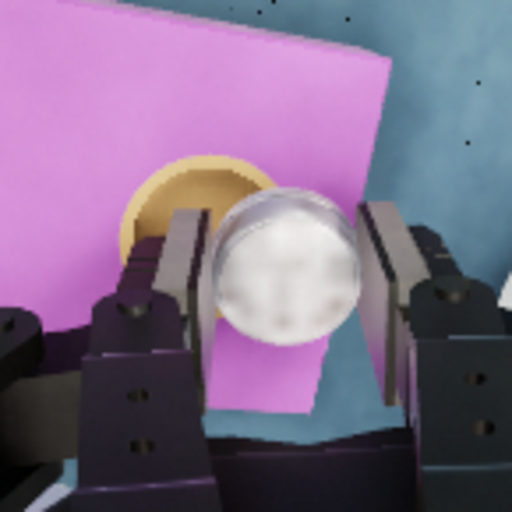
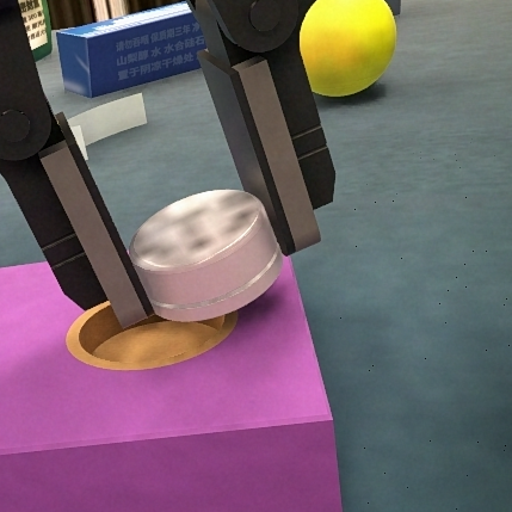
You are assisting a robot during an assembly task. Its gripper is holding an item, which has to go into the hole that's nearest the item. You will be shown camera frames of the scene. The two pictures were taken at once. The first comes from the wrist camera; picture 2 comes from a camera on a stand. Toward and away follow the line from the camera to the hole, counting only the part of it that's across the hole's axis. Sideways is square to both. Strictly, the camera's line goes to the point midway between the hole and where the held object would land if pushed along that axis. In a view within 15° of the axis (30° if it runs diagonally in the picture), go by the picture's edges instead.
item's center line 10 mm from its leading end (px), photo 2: (197, 234)
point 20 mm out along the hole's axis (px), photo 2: (133, 231)
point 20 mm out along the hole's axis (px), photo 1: (225, 278)
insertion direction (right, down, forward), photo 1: [-0.23, -0.11, 0.97]
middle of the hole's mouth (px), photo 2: (151, 324)
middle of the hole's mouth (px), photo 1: (207, 240)
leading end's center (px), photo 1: (284, 254)
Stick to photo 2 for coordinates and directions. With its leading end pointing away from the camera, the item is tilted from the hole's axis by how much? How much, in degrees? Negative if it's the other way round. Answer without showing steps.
7
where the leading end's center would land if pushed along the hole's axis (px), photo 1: (275, 241)
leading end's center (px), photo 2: (213, 276)
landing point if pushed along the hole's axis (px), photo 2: (219, 311)
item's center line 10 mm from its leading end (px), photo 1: (287, 278)
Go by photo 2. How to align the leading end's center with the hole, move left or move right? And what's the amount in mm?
left, 14 mm
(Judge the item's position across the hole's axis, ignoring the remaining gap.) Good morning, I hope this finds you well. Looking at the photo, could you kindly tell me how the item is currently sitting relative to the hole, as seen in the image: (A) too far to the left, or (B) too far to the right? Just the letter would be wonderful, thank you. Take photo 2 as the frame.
B
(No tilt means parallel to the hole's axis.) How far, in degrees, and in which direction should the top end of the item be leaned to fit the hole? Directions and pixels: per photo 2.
11° to the right
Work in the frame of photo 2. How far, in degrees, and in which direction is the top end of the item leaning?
11° to the left
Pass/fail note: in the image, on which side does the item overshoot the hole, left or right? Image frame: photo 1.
Right
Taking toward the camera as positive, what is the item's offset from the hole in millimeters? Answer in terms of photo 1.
-8 mm
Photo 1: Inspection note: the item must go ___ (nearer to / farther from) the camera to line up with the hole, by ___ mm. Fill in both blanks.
Nearer to, 8 mm
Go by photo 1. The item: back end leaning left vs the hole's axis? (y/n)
yes
